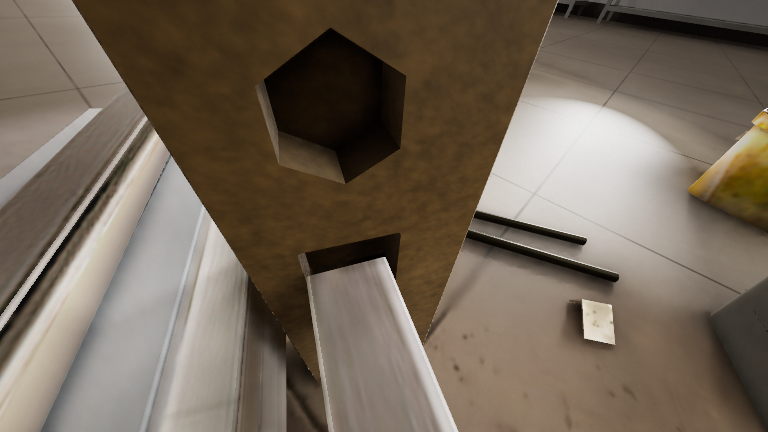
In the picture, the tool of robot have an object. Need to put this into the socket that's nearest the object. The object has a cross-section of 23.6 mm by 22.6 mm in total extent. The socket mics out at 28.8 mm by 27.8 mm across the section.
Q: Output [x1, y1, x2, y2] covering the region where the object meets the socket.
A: [210, 160, 470, 420]
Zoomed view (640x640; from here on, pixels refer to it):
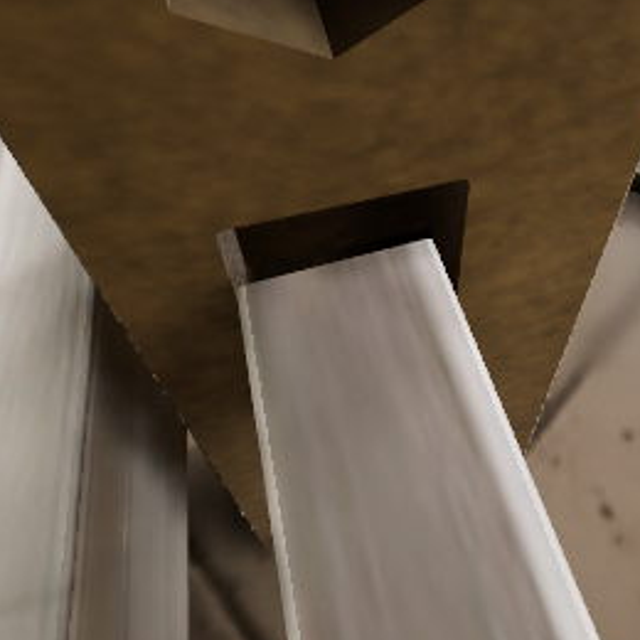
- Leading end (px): [343, 311]
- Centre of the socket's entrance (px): [354, 272]
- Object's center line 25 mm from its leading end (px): [400, 518]
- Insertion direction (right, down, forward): [-0.29, -0.69, 0.67]
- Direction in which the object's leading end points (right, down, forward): [-0.32, -0.68, 0.66]
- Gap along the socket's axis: 2 mm
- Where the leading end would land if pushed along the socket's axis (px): [340, 298]
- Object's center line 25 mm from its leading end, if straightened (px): [391, 521]
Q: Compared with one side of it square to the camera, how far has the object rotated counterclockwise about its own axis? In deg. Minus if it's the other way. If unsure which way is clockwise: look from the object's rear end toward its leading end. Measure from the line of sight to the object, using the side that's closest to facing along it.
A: -5
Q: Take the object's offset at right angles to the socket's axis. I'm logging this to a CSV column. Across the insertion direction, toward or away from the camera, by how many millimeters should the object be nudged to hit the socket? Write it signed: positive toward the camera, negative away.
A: 5
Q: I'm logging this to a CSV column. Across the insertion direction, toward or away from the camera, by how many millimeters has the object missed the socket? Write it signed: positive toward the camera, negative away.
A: -5
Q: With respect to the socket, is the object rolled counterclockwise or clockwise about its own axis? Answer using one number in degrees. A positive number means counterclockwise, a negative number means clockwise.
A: -1
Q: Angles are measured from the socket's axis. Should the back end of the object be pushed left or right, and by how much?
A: Left, 2°
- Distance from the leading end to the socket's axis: 6 mm
